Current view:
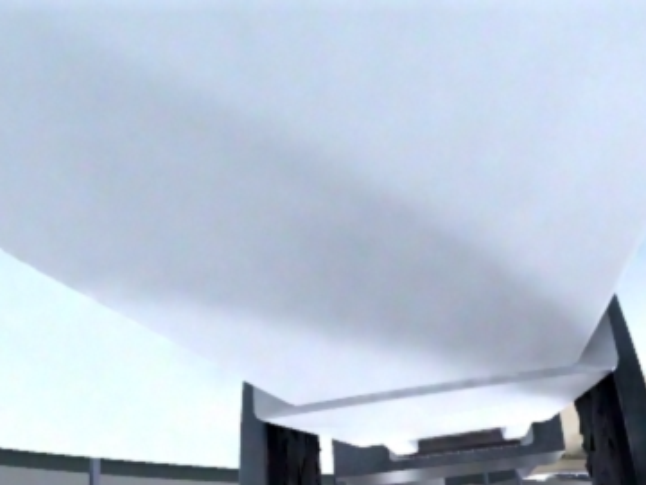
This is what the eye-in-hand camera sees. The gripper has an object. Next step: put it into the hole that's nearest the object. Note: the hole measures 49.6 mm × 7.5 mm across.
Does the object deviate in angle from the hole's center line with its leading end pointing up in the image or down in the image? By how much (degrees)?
up, 4.1°
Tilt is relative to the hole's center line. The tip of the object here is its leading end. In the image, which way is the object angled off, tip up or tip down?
Tip up
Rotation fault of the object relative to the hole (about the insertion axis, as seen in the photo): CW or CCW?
CCW
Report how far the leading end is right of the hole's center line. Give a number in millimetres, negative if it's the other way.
0.3
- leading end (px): (459, 438)
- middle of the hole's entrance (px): (460, 442)
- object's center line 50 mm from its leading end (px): (448, 410)
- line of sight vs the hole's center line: 12.6°
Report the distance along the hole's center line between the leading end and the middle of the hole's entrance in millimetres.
Unclear when looking along the axis: about 0 to 18 mm. A look from the side would help.
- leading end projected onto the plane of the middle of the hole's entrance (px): (461, 442)
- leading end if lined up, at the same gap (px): (459, 437)
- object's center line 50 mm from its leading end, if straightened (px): (445, 397)
